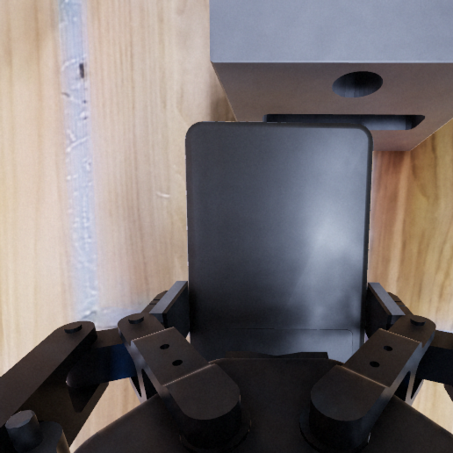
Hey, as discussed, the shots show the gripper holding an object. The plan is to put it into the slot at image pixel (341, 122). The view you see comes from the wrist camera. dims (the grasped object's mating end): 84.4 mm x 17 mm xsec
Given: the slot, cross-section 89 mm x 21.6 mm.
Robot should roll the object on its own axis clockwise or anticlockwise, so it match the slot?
anticlockwise

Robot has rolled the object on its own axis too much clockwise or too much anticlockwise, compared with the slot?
clockwise

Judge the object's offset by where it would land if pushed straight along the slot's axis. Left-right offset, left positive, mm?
30.9 mm

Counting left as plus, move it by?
-30.9 mm

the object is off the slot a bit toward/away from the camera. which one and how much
toward, 38.3 mm

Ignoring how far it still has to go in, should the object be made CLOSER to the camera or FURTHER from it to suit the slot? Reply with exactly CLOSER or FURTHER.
FURTHER
